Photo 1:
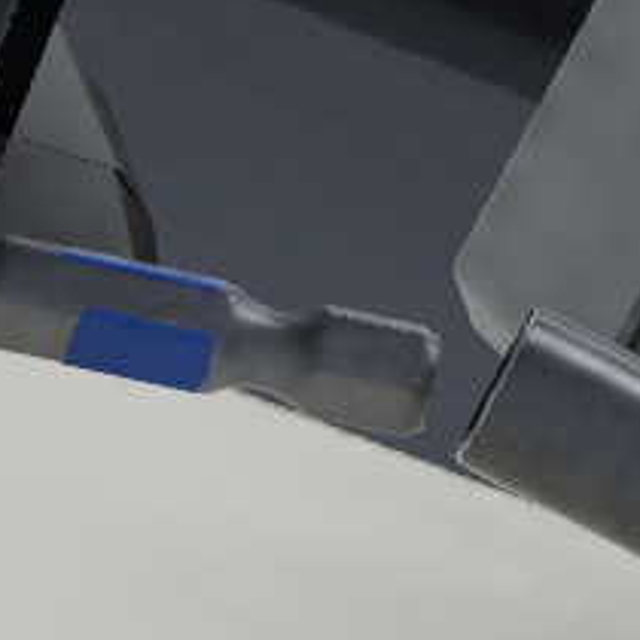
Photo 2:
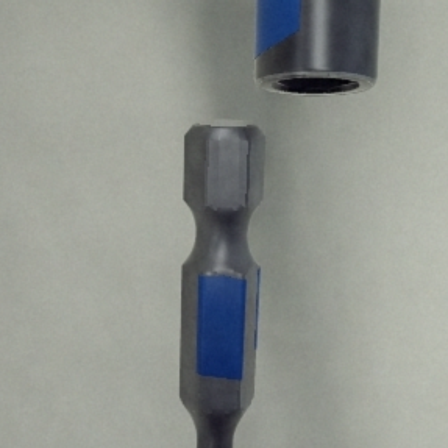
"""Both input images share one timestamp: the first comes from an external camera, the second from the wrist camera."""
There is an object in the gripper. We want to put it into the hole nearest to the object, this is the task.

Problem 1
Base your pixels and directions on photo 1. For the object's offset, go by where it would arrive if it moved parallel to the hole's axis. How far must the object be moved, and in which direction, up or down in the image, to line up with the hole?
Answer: 2 mm up

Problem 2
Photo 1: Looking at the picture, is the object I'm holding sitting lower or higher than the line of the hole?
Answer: lower

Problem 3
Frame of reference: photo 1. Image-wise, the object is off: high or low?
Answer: Low

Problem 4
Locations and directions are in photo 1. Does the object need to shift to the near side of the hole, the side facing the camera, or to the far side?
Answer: near

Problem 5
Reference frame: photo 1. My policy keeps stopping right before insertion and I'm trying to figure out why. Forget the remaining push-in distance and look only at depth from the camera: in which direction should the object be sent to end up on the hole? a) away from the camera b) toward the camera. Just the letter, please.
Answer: b

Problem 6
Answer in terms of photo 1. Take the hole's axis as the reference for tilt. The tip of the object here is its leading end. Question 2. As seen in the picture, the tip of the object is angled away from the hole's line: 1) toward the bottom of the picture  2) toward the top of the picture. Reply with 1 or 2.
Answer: 2

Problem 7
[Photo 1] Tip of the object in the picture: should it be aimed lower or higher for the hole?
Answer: lower

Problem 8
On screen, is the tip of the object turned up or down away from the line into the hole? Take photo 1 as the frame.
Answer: up
